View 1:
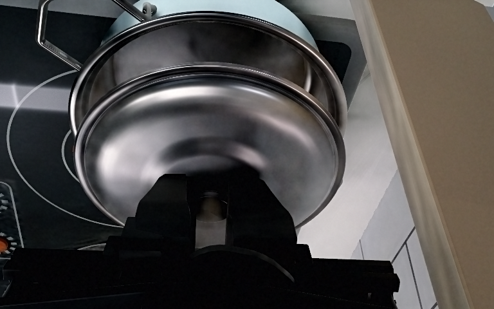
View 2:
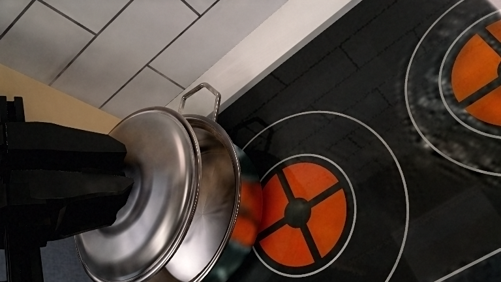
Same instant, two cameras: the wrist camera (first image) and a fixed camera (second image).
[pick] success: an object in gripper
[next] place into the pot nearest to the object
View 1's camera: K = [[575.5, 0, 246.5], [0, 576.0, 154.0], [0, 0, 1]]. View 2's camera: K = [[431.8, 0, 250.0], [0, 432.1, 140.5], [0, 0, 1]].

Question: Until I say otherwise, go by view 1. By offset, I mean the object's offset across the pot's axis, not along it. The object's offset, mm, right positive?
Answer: 0.7 mm
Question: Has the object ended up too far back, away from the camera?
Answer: No
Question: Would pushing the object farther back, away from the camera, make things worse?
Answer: No
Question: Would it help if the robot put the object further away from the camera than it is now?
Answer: Yes
